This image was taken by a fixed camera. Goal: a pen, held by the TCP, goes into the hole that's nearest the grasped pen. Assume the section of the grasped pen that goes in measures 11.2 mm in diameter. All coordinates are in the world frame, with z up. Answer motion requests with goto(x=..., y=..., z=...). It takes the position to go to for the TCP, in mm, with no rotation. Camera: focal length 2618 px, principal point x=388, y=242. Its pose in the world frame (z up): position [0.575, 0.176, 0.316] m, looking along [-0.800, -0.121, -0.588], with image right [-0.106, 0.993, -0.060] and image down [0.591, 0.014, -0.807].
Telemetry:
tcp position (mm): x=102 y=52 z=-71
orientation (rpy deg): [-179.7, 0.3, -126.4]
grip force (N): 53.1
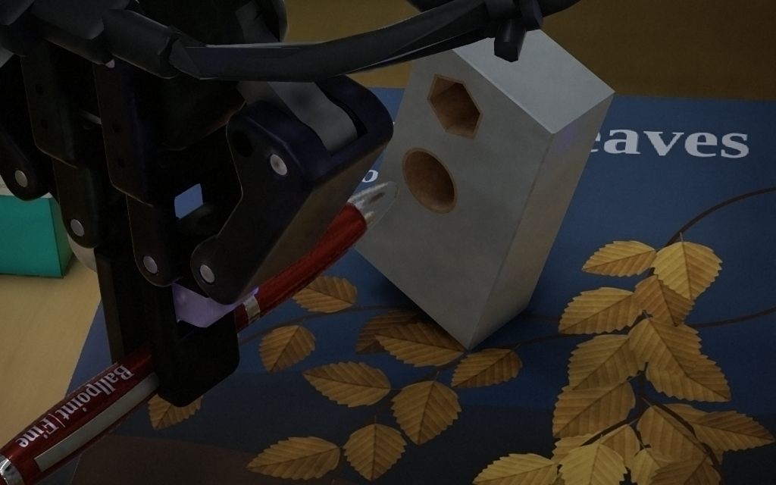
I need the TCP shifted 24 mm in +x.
goto(x=126, y=52, z=-71)
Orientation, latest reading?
[-179.7, 0.3, -126.4]
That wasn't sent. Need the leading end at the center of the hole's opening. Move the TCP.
goto(x=92, y=60, z=-76)
